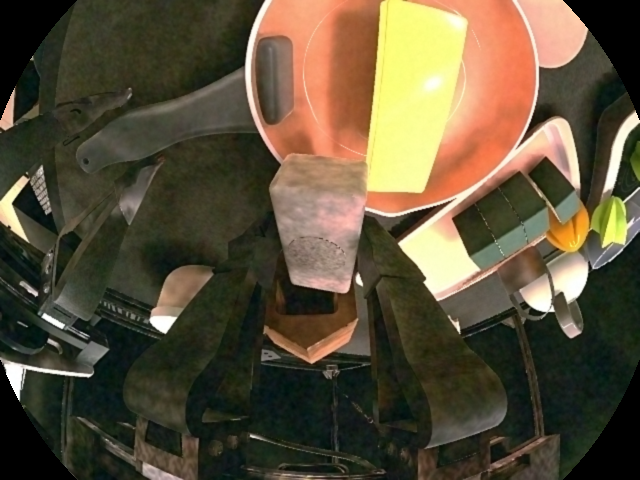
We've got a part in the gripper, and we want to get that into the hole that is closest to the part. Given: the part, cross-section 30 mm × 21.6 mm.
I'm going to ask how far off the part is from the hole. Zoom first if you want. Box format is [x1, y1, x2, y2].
[210, 100, 460, 350]
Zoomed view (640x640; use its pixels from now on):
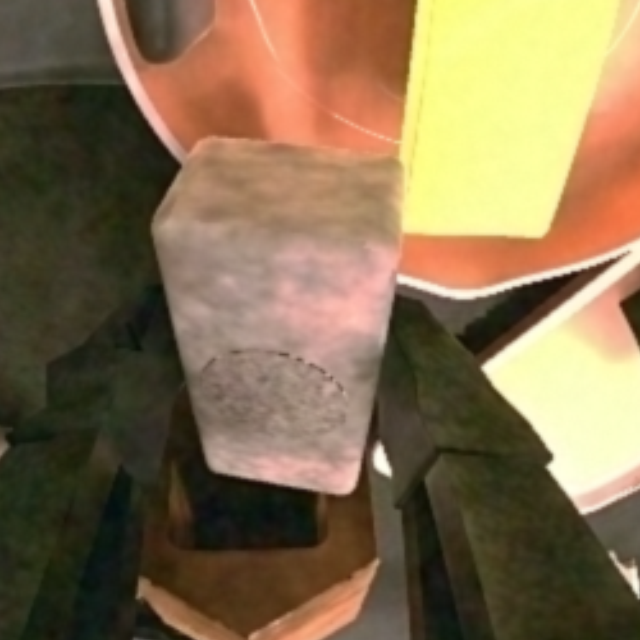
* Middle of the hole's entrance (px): [247, 496]
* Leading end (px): [288, 442]
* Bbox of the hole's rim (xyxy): [166, 444, 329, 550]
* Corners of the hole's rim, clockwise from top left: [173, 449], [322, 444], [329, 547], [166, 550]
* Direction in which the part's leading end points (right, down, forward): [0.01, 0.61, 0.79]
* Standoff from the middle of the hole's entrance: 1.0 mm
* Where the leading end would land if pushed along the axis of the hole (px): [288, 445]
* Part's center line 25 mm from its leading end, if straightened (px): [287, 369]

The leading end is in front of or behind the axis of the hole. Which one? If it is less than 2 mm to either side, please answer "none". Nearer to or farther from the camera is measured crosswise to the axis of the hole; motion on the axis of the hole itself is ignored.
Behind

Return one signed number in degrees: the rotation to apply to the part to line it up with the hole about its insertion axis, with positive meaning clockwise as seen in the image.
-13

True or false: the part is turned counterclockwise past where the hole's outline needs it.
False

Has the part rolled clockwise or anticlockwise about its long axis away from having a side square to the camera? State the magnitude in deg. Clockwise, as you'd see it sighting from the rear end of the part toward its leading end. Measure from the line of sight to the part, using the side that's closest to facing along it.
Clockwise, 12 degrees
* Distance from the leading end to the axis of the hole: 14.2 mm
